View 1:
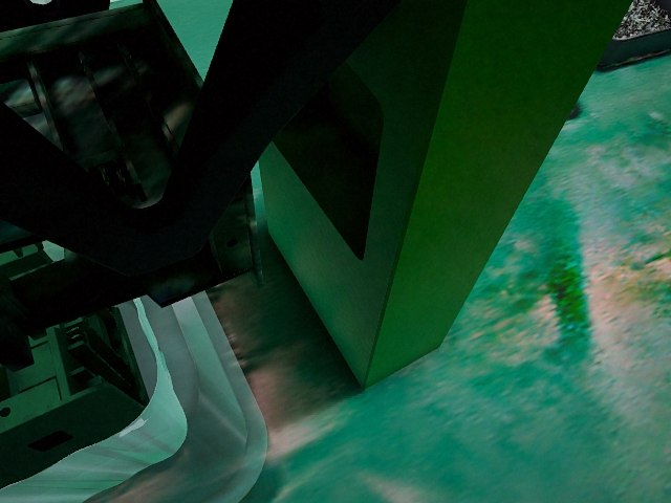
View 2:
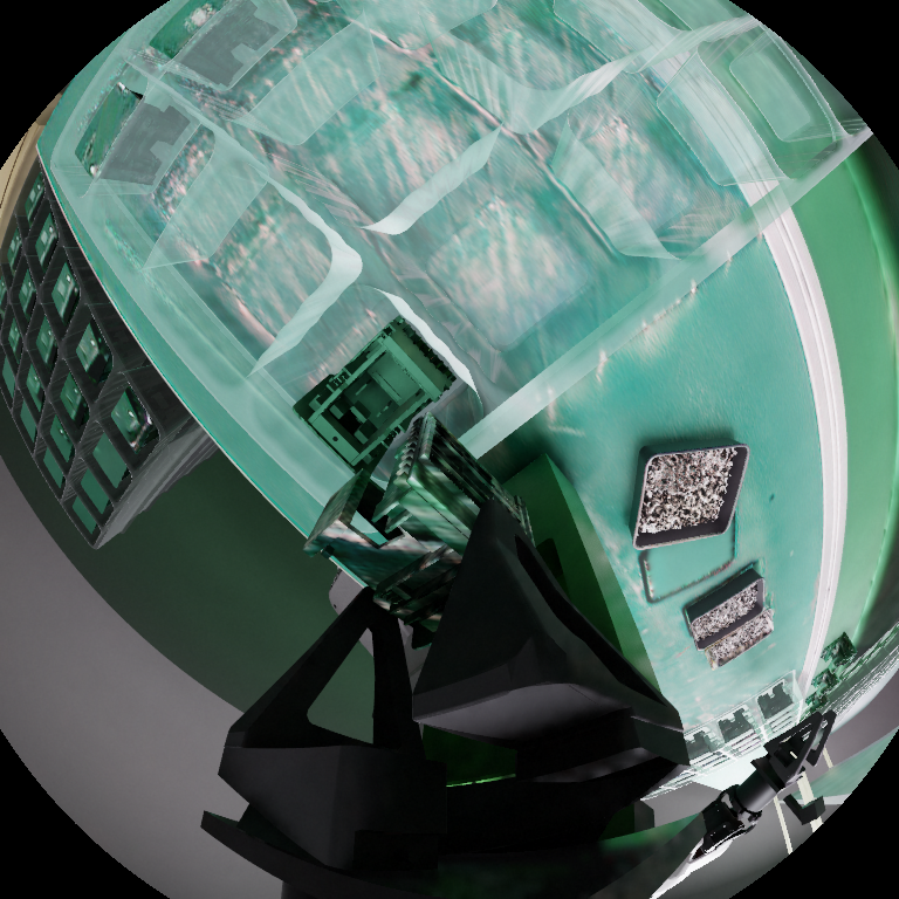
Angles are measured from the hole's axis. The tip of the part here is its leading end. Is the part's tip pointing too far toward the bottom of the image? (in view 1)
Yes
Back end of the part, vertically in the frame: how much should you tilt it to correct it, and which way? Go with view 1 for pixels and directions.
2°, down
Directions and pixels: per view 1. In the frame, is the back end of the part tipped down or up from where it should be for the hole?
up
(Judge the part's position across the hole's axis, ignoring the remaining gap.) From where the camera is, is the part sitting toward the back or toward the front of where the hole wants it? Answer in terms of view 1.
back
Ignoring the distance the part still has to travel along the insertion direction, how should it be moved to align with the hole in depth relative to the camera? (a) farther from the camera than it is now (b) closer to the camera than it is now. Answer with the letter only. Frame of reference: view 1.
b
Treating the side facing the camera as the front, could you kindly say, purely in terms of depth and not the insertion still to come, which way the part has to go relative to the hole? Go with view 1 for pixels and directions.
Toward the front
